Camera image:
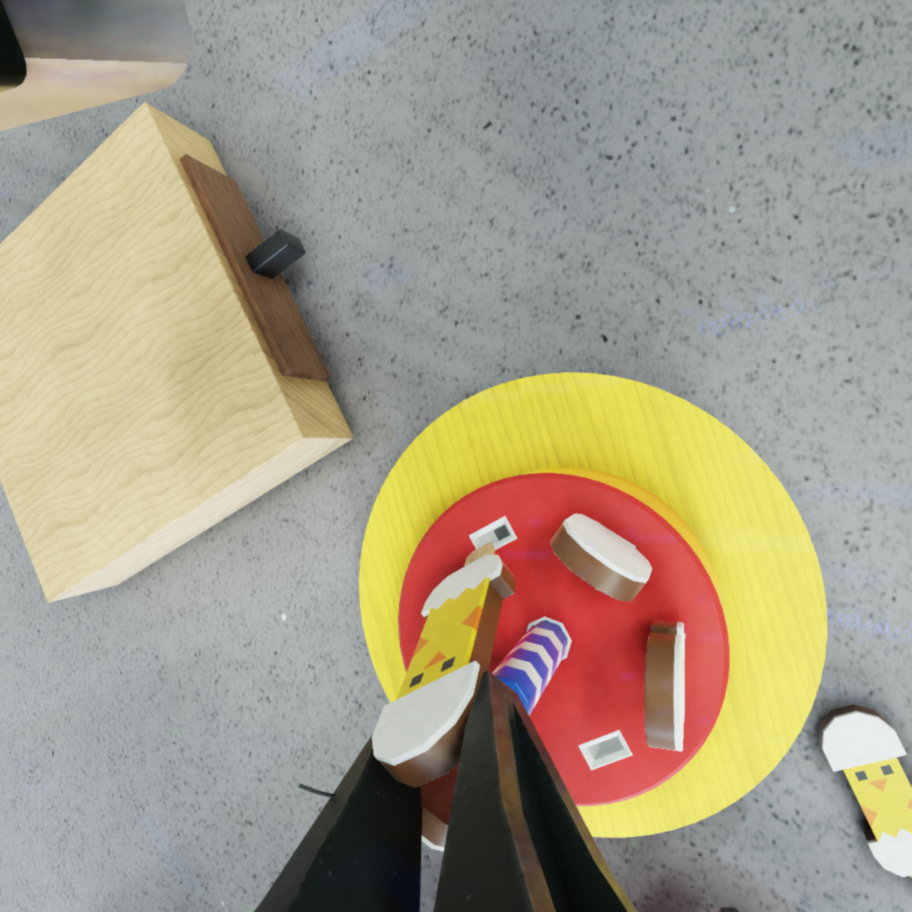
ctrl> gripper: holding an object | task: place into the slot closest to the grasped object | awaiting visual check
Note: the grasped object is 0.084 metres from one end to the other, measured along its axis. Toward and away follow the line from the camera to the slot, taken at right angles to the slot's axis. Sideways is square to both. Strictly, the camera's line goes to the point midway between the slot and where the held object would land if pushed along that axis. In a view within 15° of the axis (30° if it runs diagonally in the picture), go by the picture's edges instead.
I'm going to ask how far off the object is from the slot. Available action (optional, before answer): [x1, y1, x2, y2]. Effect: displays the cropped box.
[430, 490, 540, 600]
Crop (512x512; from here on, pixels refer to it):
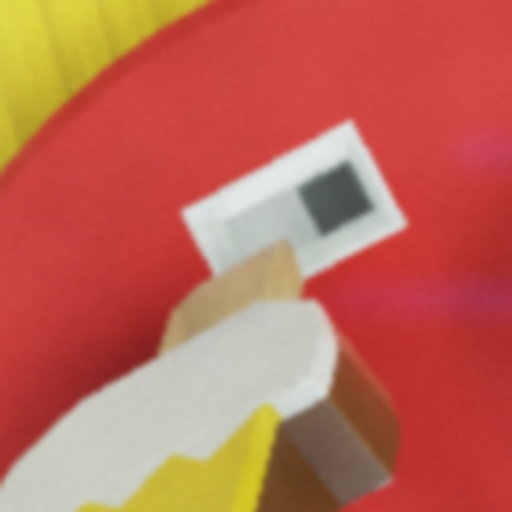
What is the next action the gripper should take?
Tilt the object's back end 22° toward the top of the picture, pivoting on its leading end. Roll it 2° clockwise, as seen from its back end. Move the object 0.0016 m toward the top of the picture and 0.0022 m toward the viewer. Then push it straight in.
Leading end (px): (246,268)
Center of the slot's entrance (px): (292,218)
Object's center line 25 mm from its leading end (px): (184,478)
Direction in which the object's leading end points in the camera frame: [0.18, -0.36, 0.91]
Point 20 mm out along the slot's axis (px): (194,266)
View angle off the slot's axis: 20°
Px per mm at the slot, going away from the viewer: 13.8
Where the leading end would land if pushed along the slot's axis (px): (276,253)
